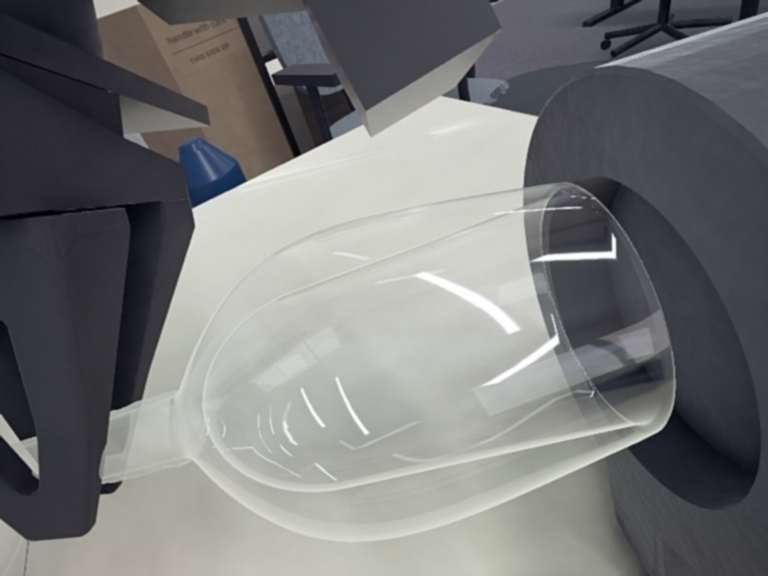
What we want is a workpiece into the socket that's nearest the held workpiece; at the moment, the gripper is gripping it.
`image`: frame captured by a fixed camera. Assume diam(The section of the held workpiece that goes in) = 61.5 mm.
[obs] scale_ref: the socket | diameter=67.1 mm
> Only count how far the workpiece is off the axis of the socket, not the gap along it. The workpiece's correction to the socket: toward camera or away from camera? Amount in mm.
Toward camera, 5.7 mm.

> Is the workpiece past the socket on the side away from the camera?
Yes

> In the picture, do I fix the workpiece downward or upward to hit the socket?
Fix it downward in the picture.

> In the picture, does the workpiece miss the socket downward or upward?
It misses upward in the picture.
